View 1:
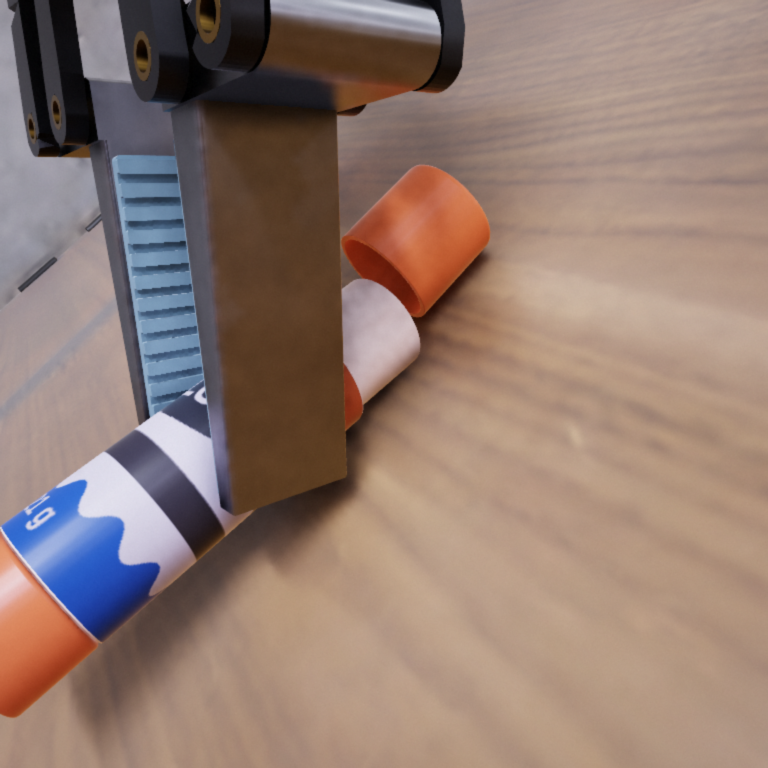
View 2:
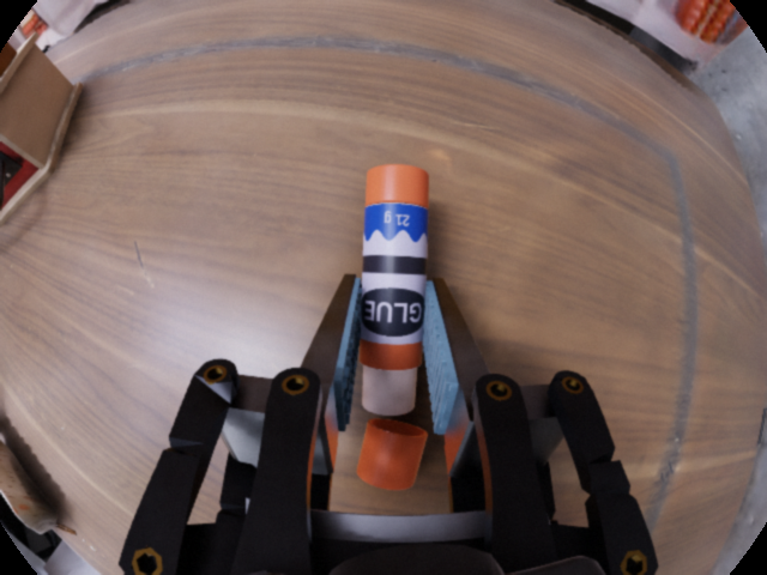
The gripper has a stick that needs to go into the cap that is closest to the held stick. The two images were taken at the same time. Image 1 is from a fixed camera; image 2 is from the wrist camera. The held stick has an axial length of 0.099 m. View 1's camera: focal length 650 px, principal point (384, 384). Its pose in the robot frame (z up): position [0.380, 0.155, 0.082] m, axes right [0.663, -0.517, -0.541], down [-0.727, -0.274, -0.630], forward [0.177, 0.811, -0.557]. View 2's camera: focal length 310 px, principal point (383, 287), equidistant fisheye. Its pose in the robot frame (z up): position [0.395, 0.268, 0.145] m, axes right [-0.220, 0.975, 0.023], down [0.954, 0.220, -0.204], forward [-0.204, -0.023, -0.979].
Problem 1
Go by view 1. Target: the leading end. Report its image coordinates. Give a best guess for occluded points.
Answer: (382, 322)

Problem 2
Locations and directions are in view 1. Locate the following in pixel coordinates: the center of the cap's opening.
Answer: (382, 277)

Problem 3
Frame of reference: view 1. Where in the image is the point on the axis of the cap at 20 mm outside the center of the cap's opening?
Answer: (323, 339)

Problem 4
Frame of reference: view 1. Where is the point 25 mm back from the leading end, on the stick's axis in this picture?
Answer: (302, 386)

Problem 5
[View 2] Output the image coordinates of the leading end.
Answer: (388, 404)

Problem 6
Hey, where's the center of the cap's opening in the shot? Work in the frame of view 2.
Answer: (397, 427)

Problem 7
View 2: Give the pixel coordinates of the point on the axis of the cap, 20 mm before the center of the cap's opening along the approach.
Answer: (408, 382)

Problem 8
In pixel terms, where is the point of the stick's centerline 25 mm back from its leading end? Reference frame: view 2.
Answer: (391, 350)

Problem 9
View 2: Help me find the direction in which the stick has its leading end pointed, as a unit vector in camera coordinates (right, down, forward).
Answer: [-0.04, 1.00, 0.05]

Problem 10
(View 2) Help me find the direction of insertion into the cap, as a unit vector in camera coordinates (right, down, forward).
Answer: [-0.22, 0.95, -0.20]

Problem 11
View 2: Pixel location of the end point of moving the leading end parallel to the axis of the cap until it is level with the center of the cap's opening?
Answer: (384, 422)

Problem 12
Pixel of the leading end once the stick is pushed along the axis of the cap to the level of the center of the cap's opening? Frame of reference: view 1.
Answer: (406, 296)

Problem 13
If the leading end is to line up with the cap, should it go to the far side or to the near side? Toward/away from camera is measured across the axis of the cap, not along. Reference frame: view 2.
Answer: near side

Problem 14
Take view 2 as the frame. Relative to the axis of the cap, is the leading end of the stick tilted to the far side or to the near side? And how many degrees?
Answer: 16° to the far side

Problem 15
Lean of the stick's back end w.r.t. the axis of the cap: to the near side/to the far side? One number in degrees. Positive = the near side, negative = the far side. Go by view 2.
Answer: 16

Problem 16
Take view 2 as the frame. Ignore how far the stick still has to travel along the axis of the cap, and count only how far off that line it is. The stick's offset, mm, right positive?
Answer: -6.2 mm

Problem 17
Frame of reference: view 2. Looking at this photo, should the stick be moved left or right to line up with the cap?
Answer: It should be moved right.

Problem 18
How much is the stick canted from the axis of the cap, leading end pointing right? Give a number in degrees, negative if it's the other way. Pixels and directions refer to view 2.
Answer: 9

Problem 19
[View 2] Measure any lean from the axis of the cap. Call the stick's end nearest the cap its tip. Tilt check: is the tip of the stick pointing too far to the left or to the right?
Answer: right
